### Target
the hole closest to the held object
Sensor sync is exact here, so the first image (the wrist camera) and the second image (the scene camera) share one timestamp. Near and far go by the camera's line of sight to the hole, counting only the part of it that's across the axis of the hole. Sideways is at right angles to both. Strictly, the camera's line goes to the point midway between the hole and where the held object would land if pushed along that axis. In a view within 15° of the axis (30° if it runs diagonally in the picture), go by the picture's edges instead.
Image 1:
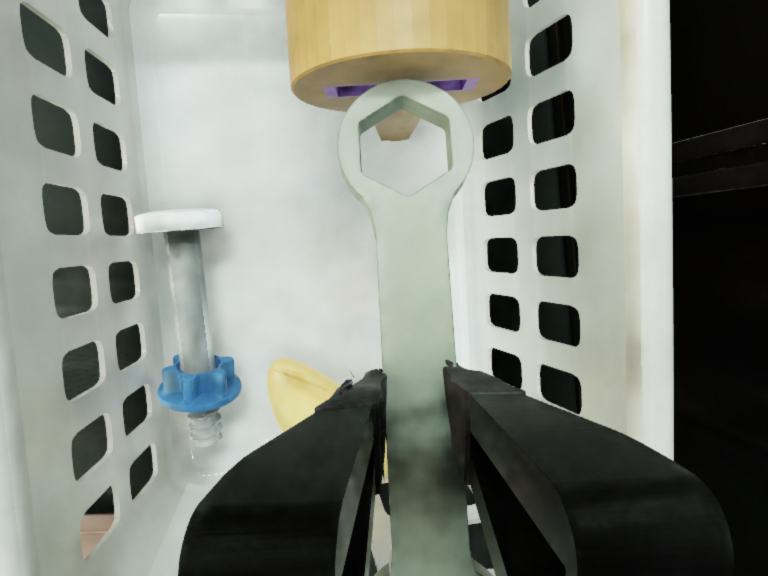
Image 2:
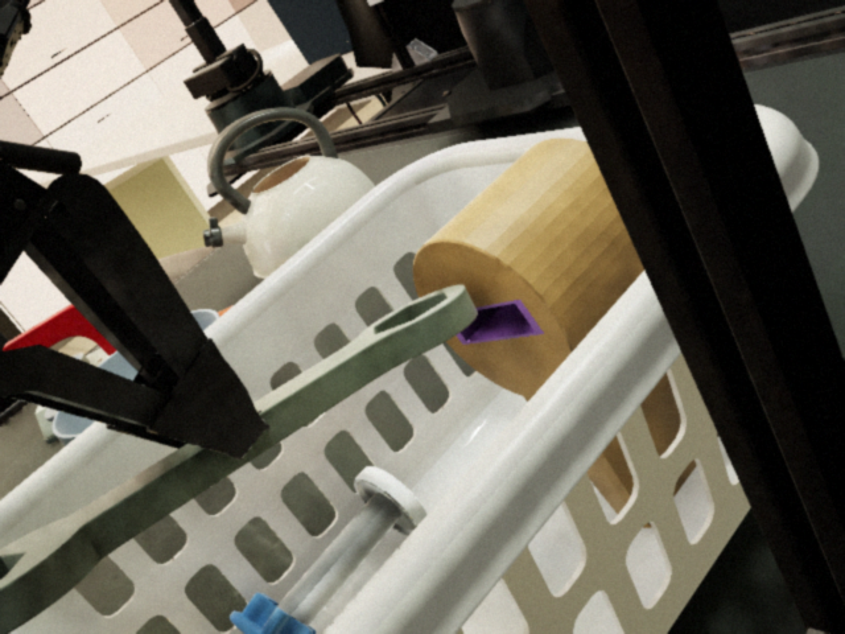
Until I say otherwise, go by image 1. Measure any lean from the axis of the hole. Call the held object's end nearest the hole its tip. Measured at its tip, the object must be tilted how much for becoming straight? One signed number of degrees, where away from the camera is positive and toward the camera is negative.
-11°
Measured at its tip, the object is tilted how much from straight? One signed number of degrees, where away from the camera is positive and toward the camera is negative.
+11°
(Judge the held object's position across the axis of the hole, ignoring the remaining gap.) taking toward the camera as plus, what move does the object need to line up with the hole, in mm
-12.6 mm
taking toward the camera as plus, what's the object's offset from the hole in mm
+12.6 mm
